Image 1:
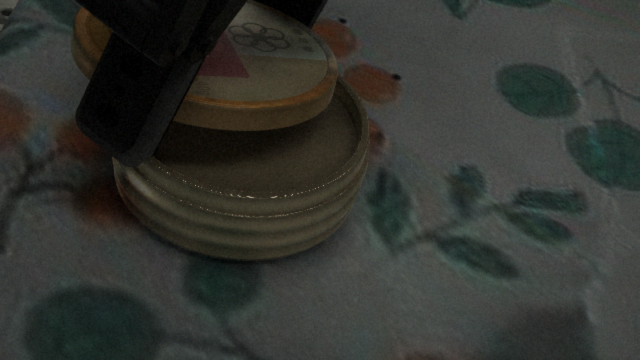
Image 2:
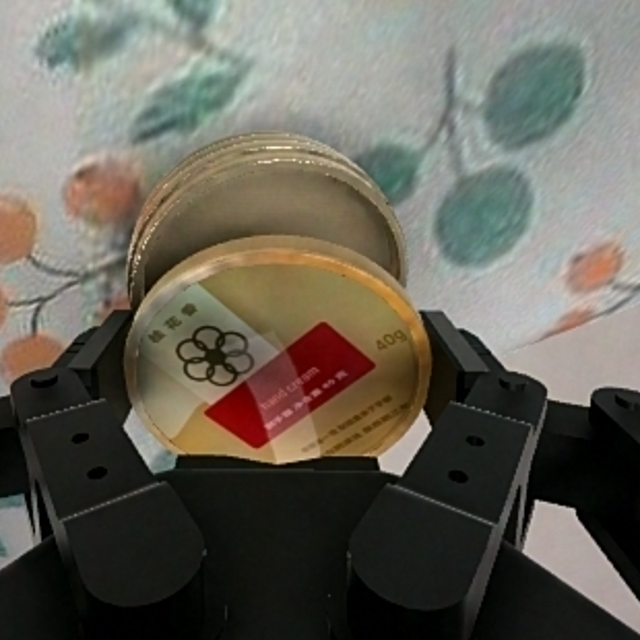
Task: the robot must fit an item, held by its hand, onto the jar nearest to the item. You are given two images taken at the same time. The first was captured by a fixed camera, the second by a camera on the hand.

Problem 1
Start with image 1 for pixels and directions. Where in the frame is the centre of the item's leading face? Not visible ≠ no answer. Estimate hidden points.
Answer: [204, 63]

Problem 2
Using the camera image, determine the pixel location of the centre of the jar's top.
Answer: [245, 110]

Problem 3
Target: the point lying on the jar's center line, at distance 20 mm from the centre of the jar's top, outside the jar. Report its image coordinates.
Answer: [254, 54]

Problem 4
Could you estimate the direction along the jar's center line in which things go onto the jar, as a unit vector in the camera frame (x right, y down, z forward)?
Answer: [-0.16, 0.73, 0.66]

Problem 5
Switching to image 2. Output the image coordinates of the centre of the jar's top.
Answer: [275, 293]

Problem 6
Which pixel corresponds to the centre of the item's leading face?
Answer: [277, 363]

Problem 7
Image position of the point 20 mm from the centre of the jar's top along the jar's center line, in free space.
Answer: [293, 342]

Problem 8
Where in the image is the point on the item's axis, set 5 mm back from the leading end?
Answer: [277, 377]

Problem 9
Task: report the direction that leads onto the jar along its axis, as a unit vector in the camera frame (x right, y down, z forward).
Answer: [-0.18, -0.43, 0.88]

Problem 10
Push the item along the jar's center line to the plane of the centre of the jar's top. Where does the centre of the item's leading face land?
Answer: [270, 342]

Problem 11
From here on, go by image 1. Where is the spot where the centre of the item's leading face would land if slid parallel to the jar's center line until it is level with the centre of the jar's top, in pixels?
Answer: [201, 87]

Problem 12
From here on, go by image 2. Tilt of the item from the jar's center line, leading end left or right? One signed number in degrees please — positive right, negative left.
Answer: 11

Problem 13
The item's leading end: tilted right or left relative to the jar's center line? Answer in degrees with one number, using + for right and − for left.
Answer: 11

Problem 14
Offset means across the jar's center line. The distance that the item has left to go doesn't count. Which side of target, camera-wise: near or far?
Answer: Far.

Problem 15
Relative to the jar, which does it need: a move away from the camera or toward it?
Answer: toward

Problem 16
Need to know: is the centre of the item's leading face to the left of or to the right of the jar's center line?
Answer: left

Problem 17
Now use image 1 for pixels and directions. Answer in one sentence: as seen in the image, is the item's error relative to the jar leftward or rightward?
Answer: Its error is leftward.

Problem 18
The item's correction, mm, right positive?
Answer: 13.3 mm
